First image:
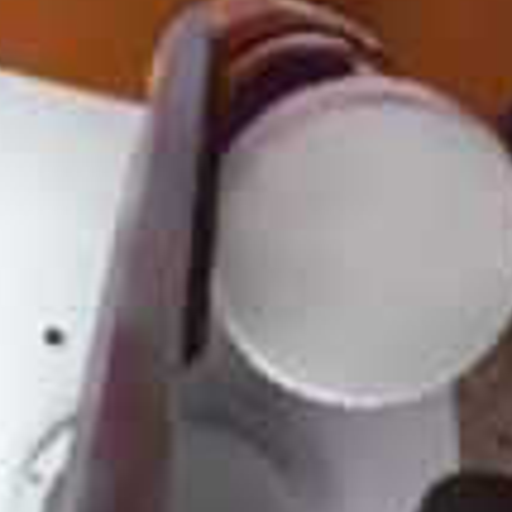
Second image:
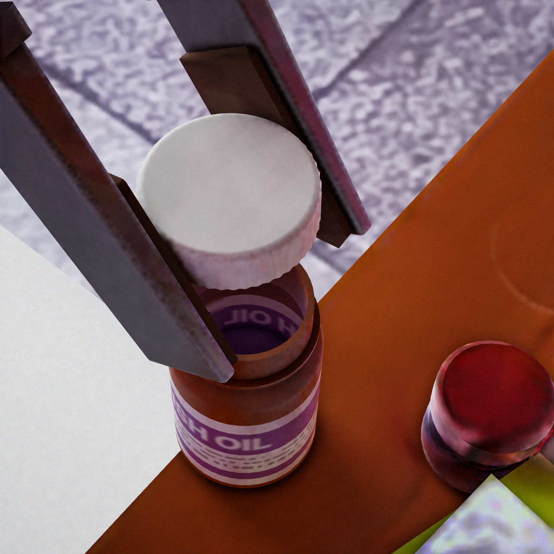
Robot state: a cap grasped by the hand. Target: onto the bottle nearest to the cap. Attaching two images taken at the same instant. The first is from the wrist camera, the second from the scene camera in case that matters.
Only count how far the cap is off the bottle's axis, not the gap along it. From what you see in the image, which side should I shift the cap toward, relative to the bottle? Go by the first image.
The right

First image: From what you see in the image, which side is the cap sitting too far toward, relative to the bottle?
The left

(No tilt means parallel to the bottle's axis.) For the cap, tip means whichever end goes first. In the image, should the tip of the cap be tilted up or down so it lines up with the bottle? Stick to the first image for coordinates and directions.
down

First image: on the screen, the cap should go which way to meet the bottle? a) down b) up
b

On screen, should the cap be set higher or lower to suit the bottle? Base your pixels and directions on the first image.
higher
